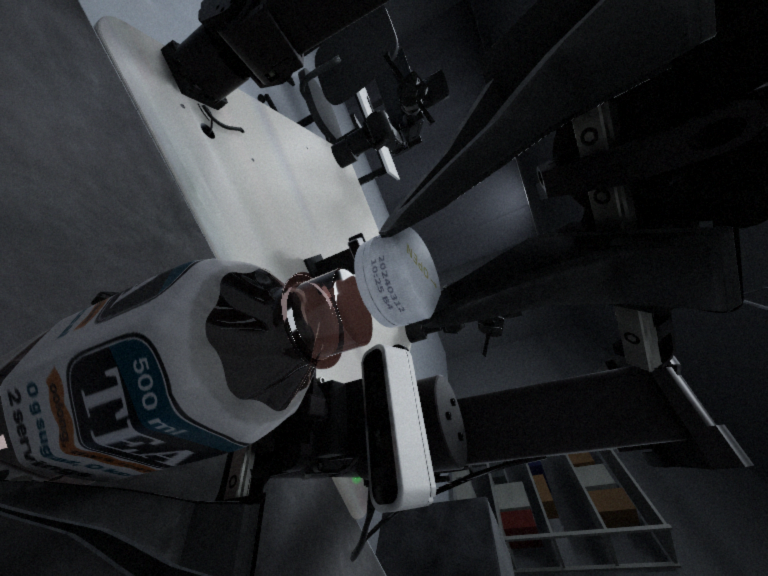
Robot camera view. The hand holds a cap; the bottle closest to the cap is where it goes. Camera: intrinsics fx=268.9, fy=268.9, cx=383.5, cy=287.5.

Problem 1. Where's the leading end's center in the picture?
[382, 284]
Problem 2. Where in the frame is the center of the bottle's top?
[355, 305]
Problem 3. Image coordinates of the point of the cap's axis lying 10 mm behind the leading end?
[408, 274]
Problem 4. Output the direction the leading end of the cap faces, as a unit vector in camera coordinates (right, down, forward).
[-0.84, 0.29, 0.47]
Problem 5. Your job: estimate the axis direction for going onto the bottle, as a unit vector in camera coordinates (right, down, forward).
[-0.91, 0.33, 0.27]
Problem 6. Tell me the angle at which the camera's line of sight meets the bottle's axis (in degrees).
67.5
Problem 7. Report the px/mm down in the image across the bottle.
3.3
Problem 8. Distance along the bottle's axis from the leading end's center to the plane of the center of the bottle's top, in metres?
0.0070 m
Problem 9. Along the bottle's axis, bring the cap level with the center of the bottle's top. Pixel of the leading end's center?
[363, 290]
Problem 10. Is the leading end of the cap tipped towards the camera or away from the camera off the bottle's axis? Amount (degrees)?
12.4° away
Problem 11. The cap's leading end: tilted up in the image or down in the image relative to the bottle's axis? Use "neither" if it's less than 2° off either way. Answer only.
neither
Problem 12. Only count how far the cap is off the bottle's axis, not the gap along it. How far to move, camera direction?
11.4 mm toward the camera.
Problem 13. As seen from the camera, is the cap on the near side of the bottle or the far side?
far
